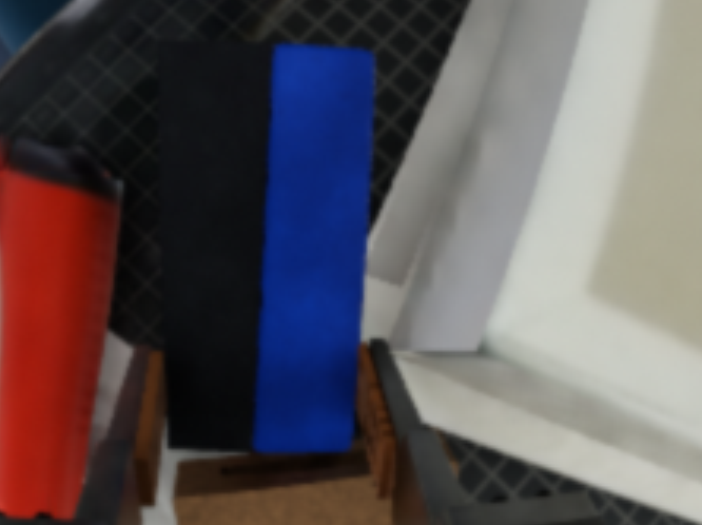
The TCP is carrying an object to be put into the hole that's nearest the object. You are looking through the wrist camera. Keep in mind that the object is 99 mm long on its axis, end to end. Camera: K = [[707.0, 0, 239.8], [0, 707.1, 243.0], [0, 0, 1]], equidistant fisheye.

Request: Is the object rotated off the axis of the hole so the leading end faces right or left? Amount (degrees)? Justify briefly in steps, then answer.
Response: Leading end at [257, 451]
50 mm back along its center line: [265, 259]
If it were straight, that would be at [232, 260]
The difference has a component of 33.4 px right
At about 4.38 px/mm, that's 33.4 / 4.38 = 7.6 mm
Its rear end leans asin(7.6 / 50) = 9° that way, so its leading end points left
Final answer: Left, 9°
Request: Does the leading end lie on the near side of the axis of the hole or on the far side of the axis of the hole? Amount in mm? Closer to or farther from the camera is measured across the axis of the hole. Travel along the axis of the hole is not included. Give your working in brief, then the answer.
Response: Leading end at [257, 451], hole at [313, 463]
Gap along the axis ≈ 4.7 mm
Pushed straight in, it lands at [259, 467]
Its miss has a component of 2.4 px to the far side
Scale that way ≈ 2.01 px/mm
Offset = 2.4 / 2.01 = 1.2 mm
Final answer: Far side, 1.2 mm
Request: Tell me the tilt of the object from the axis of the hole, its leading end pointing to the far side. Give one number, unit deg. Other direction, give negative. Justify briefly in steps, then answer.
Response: If it were straight, the object would be seen about 60° from end-on
It's seen about 60° from end-on
Its rear end leans 60 - 60 = 0°
Final answer: 0
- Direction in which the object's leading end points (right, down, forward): [-0.03, 0.97, 0.23]
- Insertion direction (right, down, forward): [0.12, 0.97, 0.22]
